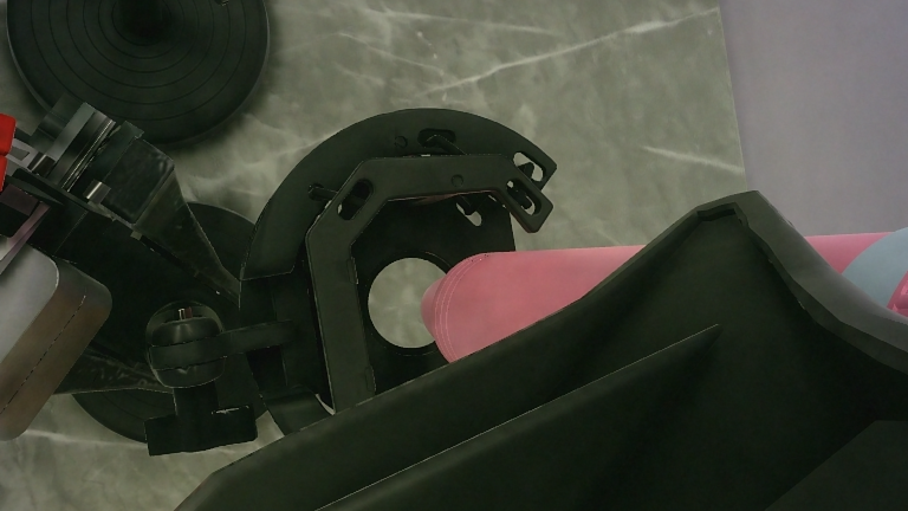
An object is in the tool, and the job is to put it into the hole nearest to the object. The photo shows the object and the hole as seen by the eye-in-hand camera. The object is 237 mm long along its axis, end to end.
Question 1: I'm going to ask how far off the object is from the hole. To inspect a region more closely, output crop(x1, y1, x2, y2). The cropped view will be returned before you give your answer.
crop(290, 150, 550, 410)
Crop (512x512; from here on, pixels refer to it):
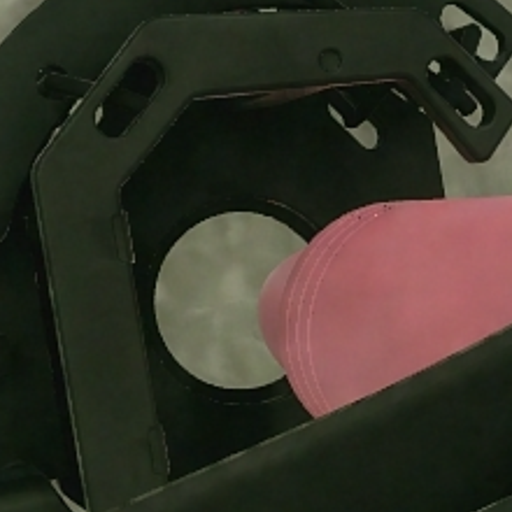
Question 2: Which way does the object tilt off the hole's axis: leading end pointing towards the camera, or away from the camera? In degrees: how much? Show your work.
Leading end at (307, 310)
50 mm back along its center line: (436, 333)
If it were straight, that would be at (429, 325)
The difference has a component of 7.8 px away from the camera
At about 7.72 px/mm, that's 7.8 / 7.72 = 1.0 mm
Its back end leans asin(1.0 / 50) = 1° that way, so its leading end points towards the camera
Answer: 1° towards
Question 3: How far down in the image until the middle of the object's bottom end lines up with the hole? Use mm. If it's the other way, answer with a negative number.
-0.4
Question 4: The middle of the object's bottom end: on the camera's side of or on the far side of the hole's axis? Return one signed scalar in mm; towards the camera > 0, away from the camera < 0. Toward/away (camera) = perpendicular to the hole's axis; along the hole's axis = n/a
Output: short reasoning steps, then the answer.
Leading end at (307, 310), hole at (245, 300)
Gap along the axis ≈ 8.6 mm
Pushed straight in, it lands at (290, 308)
Its miss has a component of 45.7 px away from the camera
Scale that way ≈ 6.25 px/mm
Offset = 45.7 / 6.25 = 7.3 mm
Answer: -7.3
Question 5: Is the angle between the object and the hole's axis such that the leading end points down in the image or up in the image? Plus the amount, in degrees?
1° up
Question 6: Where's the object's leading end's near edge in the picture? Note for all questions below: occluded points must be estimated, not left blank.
(253, 304)
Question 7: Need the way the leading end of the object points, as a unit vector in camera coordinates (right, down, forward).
[-0.32, 0.00, 0.95]
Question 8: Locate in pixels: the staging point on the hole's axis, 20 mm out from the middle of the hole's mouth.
(282, 304)
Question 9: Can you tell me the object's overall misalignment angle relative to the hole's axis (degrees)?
1
